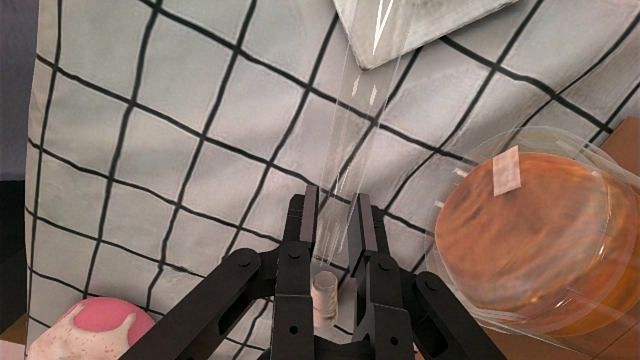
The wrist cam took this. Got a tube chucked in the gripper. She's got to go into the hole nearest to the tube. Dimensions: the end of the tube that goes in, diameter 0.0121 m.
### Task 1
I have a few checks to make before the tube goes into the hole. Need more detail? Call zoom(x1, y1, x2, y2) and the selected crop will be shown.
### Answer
zoom(250, 160, 400, 310)
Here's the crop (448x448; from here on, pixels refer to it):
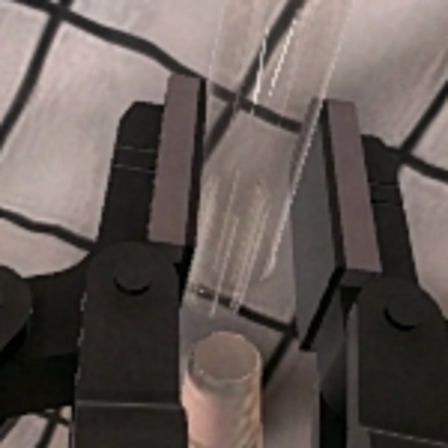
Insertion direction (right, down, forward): [-0.07, 0.90, 0.42]
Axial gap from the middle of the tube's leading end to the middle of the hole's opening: 14 mm
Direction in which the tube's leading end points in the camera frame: [-0.15, 0.78, 0.61]
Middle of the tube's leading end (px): (212, 292)
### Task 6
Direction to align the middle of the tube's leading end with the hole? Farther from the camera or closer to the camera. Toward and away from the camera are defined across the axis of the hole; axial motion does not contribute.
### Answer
Closer
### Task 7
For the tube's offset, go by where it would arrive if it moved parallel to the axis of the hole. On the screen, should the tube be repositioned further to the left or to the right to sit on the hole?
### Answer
It should be repositioned further to the right.
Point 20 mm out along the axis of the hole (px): (233, 279)
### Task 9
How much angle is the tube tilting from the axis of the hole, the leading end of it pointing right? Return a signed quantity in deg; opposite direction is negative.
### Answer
-6
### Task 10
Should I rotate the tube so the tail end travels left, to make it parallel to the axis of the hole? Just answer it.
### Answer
Yes
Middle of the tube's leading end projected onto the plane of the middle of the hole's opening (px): (207, 345)
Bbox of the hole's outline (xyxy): [194, 334, 257, 380]
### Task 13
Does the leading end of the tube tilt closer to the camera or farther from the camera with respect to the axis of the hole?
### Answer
Farther
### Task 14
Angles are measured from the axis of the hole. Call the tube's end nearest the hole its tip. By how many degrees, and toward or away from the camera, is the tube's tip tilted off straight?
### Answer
12 degrees, away from the camera.
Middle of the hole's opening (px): (225, 356)
